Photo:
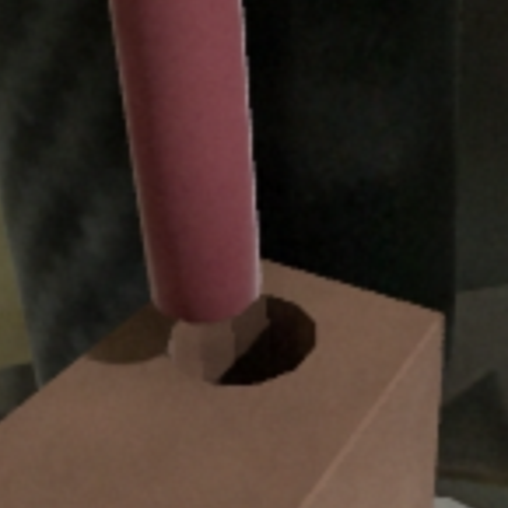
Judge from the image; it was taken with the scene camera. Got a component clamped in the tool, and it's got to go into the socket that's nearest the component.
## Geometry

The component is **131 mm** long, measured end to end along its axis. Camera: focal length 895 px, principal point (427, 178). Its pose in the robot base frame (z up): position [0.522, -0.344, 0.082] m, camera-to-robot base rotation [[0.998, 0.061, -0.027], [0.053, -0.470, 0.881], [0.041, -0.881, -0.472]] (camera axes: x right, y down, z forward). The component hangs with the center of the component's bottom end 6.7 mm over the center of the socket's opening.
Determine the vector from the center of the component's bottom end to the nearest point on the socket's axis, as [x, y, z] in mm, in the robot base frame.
[1.6, 3.8, 0.0]
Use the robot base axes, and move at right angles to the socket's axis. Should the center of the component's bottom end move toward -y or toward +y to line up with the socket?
+y
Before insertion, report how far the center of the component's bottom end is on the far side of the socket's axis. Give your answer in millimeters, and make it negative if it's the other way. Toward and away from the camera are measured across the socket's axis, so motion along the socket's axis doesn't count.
-3.2
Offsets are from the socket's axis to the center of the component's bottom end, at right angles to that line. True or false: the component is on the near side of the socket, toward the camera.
True
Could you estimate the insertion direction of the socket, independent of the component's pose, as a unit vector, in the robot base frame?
[0.00, 0.00, -1.00]
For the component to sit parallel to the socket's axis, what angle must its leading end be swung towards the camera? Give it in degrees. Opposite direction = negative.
1
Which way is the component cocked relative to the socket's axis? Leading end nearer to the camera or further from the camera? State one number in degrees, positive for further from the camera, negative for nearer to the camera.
1
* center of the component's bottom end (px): (208, 299)
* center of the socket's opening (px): (243, 336)
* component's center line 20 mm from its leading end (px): (184, 73)
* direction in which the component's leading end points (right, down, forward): [-0.03, 0.87, 0.49]
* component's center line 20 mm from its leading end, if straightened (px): (187, 71)
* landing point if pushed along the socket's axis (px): (214, 363)
